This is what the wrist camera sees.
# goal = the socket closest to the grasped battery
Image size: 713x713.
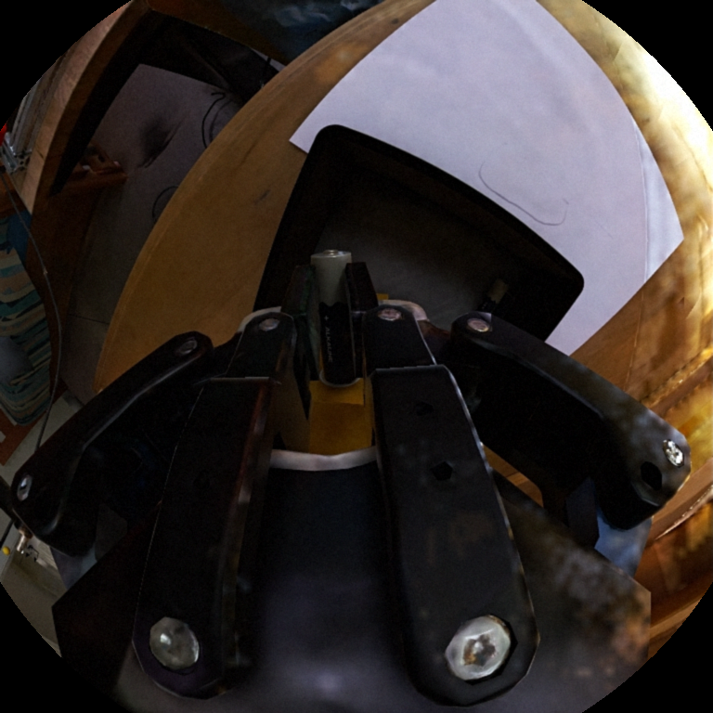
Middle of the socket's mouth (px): (340, 373)
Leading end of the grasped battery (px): (340, 375)
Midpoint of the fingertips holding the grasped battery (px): (333, 288)
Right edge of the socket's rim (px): (359, 372)
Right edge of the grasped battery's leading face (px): (357, 374)
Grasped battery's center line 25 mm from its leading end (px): (335, 318)
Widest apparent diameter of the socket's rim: 38 px
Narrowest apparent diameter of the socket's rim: 23 px
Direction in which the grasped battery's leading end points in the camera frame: [0.05, 0.89, 0.45]
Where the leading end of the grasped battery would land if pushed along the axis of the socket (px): (341, 380)
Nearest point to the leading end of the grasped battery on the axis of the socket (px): (340, 368)
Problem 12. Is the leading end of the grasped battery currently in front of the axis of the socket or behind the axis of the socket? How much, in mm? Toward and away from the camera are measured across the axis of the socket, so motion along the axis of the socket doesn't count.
5 mm in front
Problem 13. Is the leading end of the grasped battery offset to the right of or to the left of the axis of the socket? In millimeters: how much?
0 mm
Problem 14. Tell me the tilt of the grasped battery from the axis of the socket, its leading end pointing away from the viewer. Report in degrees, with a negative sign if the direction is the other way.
-7.1
